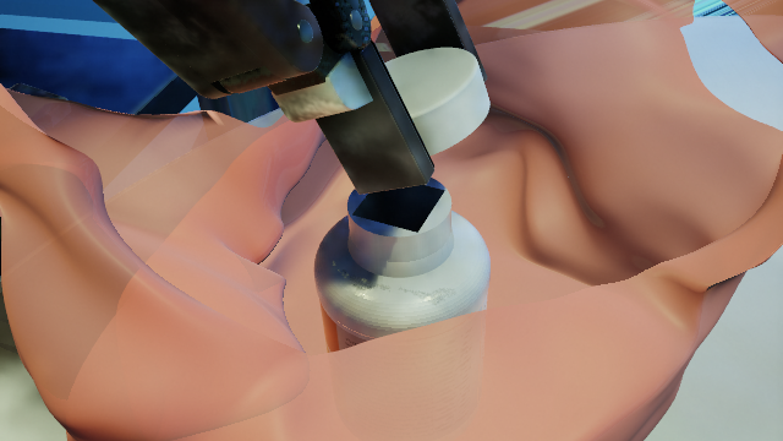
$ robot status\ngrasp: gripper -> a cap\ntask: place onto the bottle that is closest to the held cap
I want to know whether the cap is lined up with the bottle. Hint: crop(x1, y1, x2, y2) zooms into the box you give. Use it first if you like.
crop(300, 40, 560, 300)
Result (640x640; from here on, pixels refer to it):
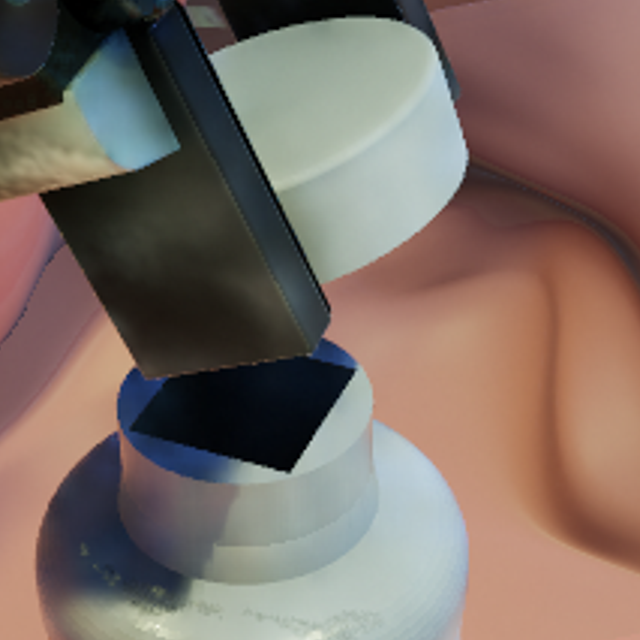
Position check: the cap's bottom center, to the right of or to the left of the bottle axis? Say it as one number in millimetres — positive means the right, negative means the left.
6.5
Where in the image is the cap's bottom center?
(294, 201)
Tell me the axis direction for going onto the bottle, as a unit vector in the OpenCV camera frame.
[0.04, 0.77, 0.64]
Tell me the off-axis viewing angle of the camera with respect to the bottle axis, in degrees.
52
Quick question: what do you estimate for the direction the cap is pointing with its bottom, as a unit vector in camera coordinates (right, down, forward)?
[0.34, 0.77, 0.54]
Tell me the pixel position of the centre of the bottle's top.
(244, 398)
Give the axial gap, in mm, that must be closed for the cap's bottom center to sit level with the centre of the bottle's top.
27.7 mm
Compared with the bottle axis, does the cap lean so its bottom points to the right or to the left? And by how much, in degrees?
17° right
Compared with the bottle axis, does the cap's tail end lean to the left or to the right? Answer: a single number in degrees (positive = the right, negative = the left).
-17
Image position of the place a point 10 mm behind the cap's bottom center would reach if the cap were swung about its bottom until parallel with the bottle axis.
(293, 122)
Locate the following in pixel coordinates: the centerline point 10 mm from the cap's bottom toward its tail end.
(265, 123)
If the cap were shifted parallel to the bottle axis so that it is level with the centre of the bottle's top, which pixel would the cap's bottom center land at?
(298, 398)
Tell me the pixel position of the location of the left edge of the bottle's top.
(115, 402)
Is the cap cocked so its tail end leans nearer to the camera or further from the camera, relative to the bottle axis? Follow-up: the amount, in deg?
5° further
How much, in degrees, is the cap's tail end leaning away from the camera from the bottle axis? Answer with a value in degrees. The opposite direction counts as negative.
5
